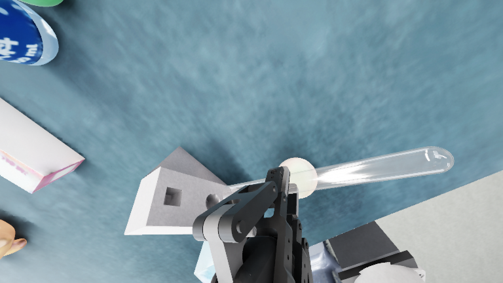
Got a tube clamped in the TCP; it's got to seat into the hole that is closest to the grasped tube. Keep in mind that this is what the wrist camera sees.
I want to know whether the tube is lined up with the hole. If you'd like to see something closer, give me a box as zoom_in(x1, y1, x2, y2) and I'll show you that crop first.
zoom_in(160, 150, 260, 250)
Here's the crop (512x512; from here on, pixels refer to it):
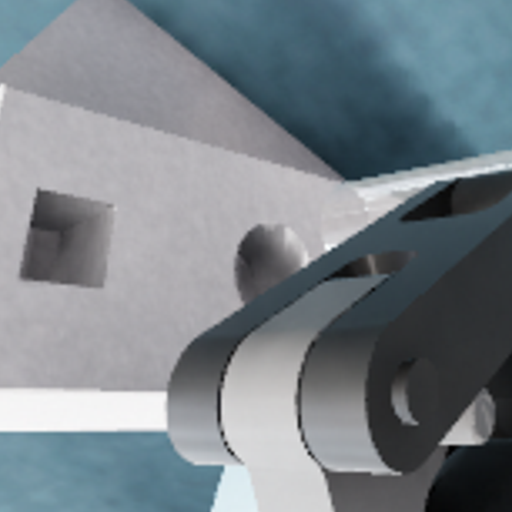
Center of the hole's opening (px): (275, 272)
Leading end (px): (345, 224)
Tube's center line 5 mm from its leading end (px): (361, 222)
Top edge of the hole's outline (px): (261, 223)
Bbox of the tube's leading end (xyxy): [319, 183, 370, 267]
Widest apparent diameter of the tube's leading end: 84 px
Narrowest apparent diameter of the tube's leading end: 50 px
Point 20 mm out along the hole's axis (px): (333, 250)
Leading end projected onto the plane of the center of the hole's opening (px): (306, 240)
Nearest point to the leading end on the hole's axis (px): (315, 257)
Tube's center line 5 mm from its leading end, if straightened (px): (360, 219)
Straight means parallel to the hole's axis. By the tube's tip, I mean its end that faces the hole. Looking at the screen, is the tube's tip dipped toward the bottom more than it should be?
No
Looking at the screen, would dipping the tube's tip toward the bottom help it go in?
Yes
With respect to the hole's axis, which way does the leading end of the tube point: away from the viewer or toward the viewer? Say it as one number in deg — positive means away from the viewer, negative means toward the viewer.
-3
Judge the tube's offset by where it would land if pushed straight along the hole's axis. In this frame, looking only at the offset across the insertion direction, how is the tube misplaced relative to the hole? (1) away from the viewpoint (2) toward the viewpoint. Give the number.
1
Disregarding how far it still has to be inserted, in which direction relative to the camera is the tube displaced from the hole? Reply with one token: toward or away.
away
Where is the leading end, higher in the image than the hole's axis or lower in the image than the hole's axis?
Higher
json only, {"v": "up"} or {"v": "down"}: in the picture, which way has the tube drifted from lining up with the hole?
{"v": "up"}
